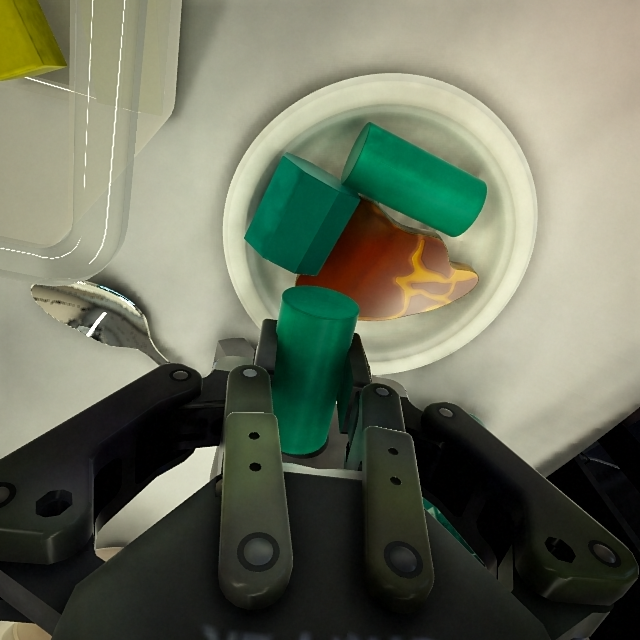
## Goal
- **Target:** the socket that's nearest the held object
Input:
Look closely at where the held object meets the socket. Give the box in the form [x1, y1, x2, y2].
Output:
[130, 230, 470, 570]
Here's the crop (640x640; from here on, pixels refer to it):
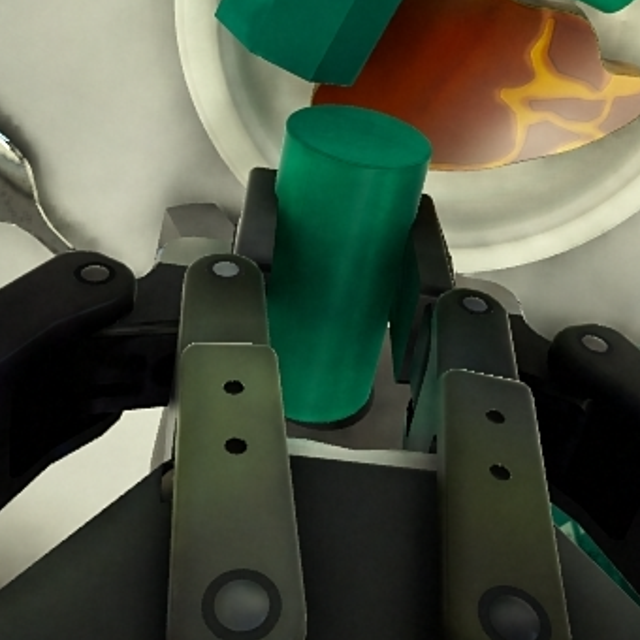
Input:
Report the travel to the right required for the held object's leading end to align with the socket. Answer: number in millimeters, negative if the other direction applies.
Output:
+1.4
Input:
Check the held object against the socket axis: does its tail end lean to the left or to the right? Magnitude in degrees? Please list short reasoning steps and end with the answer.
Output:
Leading end at (307, 377)
50 mm back along its center line: (350, 177)
If it were straight, that would be at (373, 190)
The difference has a component of 26.6 px to the left
At about 5.19 px/mm, that's 26.6 / 5.19 = 5.1 mm
Its tail end leans asin(5.1 / 50) = 6° that way, so its leading end points to the right
Final answer: Left, 6°
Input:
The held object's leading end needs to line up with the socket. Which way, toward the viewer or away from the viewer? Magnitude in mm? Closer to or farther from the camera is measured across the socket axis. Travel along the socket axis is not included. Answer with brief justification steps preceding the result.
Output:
Leading end at (307, 377), socket at (313, 379)
Gap along the axis ≈ 16.0 mm
Pushed straight in, it lands at (290, 426)
Its miss has a component of 52.0 px toward the viewer
Scale that way ≈ 3.07 px/mm
Offset = 52.0 / 3.07 = 16.9 mm
Final answer: Away, 16.9 mm
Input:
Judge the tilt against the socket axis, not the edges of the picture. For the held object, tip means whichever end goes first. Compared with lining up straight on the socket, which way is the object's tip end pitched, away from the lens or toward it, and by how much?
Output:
Toward the lens, 3°
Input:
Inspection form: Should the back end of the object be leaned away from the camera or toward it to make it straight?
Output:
The back end should be leaned 3° toward the camera.
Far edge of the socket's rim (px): (327, 340)
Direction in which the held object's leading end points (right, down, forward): [-0.19, 0.89, 0.42]
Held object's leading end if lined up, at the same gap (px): (330, 332)
